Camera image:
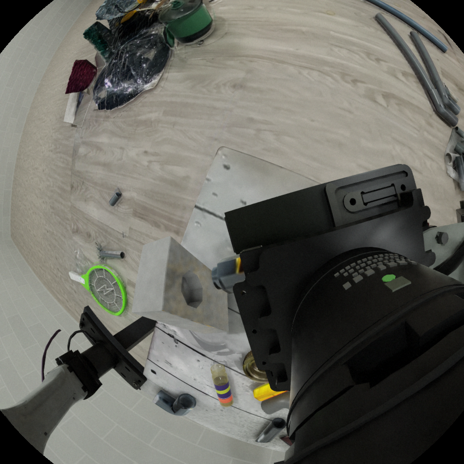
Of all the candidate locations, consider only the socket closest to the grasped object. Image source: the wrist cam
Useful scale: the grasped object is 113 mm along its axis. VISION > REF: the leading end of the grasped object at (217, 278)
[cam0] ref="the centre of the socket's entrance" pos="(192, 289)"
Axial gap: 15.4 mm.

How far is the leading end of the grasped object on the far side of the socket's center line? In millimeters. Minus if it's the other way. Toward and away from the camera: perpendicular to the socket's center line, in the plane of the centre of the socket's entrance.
+20.0
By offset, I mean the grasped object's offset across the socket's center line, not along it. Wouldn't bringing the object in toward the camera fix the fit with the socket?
Yes
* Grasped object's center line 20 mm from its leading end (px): (238, 273)
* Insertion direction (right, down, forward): [-0.92, 0.27, 0.29]
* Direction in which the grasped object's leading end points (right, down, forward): [-0.91, 0.28, 0.29]
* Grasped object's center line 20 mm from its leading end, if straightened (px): (238, 273)
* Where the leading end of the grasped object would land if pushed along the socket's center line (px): (202, 281)
